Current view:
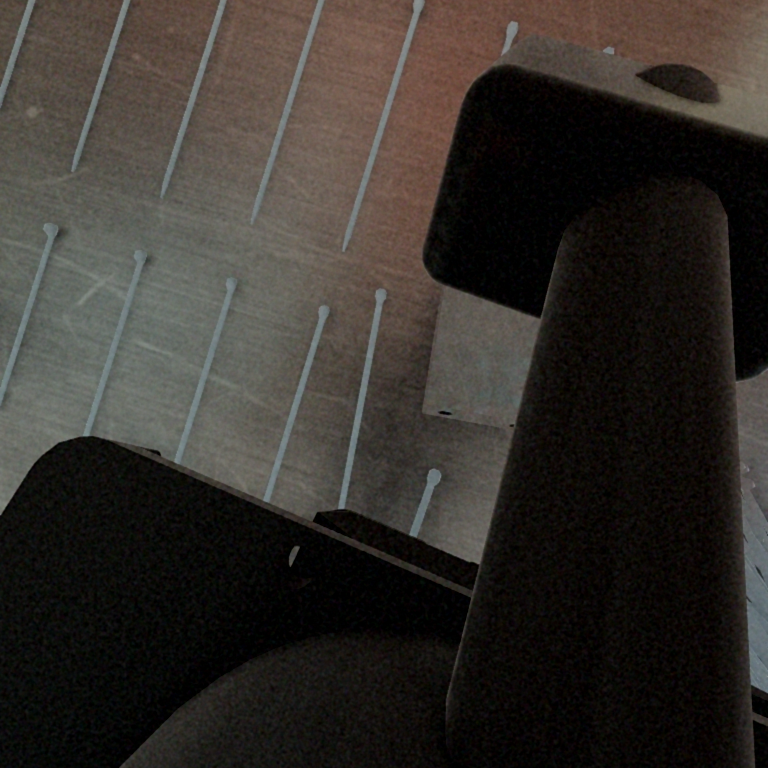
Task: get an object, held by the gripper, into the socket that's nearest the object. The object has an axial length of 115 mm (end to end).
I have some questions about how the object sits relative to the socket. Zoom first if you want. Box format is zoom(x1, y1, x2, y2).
zoom(350, 390, 540, 580)
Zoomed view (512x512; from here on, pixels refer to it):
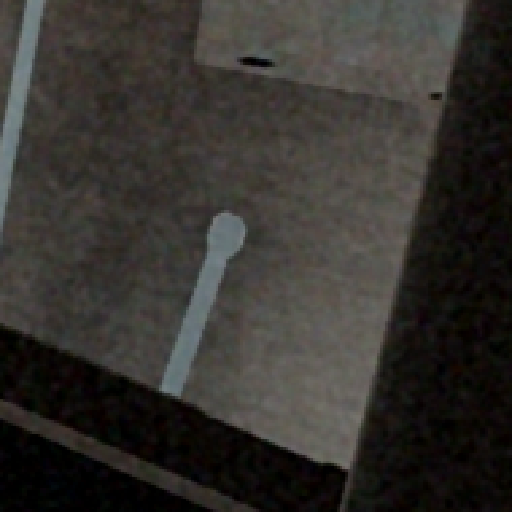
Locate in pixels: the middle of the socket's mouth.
[256, 62]
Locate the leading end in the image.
[233, 214]
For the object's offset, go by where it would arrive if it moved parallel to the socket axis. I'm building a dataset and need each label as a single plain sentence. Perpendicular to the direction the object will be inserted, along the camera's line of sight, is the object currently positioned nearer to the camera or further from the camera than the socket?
It is positioned further from the camera.
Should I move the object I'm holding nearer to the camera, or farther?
I should move it nearer.
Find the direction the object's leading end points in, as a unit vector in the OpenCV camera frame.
[0.37, -0.87, 0.32]
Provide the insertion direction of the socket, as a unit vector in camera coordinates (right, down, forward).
[0.18, -0.94, 0.29]
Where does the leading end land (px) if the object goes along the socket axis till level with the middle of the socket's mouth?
[253, 72]
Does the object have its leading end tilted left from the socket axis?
no
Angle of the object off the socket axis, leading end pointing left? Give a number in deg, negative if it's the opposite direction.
-11.1
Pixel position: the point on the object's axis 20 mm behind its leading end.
[182, 360]
